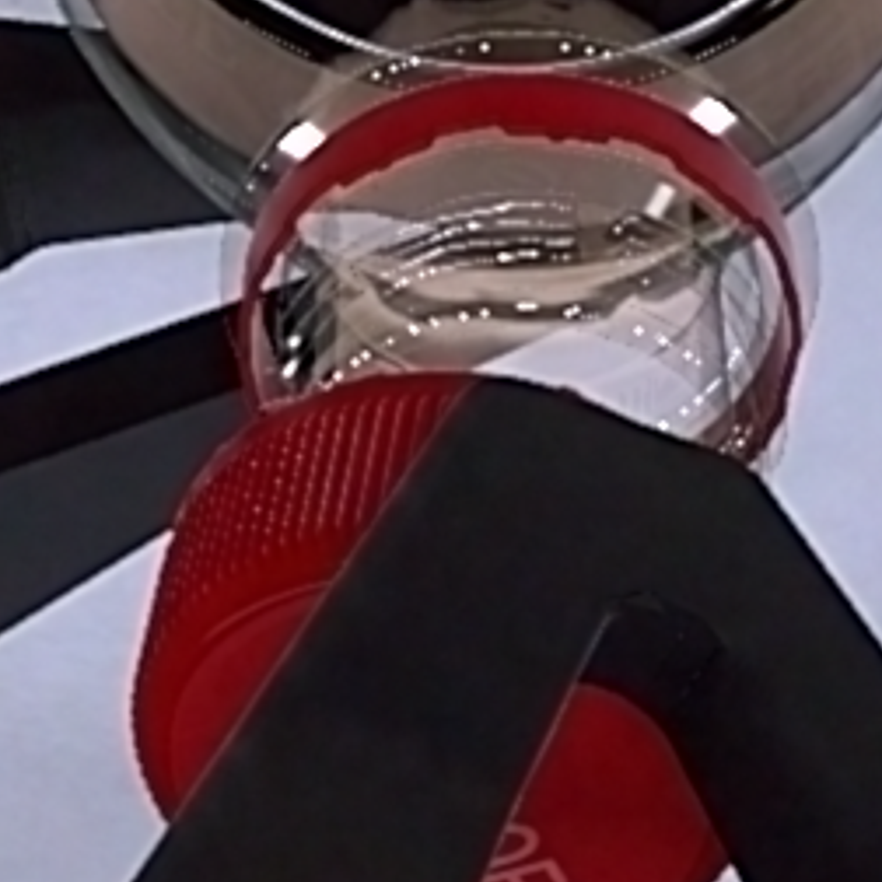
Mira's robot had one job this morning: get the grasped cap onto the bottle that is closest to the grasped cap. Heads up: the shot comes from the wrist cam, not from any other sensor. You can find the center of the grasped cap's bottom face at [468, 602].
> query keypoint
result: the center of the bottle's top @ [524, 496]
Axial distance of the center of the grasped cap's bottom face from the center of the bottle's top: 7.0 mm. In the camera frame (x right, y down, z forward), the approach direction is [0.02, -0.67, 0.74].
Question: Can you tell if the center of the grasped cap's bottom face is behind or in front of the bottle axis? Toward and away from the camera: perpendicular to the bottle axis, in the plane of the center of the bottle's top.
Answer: Behind
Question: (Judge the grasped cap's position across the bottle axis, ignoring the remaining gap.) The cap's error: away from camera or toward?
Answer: Away from the camera.
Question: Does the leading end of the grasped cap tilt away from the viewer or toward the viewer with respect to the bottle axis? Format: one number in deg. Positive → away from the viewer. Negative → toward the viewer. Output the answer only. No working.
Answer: 3
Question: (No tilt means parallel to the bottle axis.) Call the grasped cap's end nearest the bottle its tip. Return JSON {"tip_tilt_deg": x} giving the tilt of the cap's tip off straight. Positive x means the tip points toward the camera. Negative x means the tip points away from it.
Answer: {"tip_tilt_deg": -3}
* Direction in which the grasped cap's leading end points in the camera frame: [0.14, -0.64, 0.76]
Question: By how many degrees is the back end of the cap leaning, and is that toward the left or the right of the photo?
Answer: 7°, toward the left.
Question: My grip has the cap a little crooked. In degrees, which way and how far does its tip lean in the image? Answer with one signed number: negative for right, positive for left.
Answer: -7°
